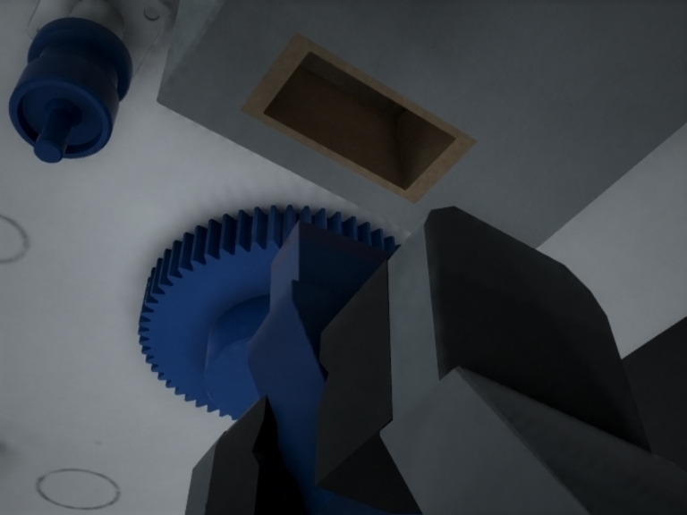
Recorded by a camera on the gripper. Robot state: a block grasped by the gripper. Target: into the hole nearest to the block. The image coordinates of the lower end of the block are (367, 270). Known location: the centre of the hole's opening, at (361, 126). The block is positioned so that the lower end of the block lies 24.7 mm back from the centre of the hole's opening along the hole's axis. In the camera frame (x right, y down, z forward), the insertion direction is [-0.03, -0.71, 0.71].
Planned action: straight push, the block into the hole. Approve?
Not yet. Roll the block 7.6° clockwise, as seen from its rear end. Then push it straight in.

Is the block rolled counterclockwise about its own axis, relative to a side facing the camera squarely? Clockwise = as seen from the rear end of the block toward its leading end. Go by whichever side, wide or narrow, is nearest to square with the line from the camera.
No
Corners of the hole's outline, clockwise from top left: (309, 50), (456, 138), (405, 190), (262, 113)
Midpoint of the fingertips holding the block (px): (376, 356)
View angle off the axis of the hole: 35.7°
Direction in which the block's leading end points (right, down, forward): [-0.04, -0.70, 0.71]
